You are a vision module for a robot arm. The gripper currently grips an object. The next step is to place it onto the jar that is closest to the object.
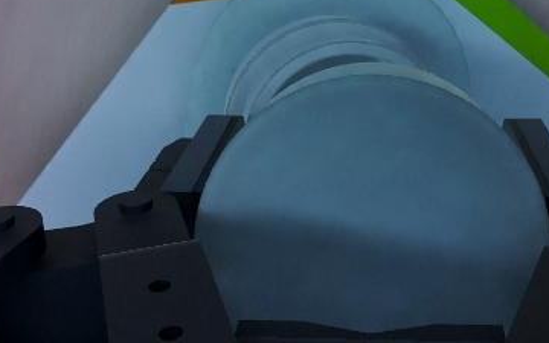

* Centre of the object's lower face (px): (371, 212)
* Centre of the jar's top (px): (350, 147)
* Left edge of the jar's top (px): (241, 150)
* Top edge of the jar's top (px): (350, 39)
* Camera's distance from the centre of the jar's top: 16.3 cm
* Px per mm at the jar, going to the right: 4.8
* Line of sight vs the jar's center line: 15°
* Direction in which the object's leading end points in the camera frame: [0.04, -0.12, 0.99]
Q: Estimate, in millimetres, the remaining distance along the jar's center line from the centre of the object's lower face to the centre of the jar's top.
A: Can't tell exactly when looking along the axis: about 17 to 34 mm. A side view would settle it.
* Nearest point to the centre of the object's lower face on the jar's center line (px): (372, 175)
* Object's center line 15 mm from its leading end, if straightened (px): (388, 238)
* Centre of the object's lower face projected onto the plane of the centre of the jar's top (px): (350, 179)
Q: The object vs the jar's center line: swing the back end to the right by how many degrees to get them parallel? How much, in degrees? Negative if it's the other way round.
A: +11
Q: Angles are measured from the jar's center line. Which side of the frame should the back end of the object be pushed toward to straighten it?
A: Right
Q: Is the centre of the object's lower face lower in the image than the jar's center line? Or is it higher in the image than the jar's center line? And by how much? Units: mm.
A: 6.8 mm lower
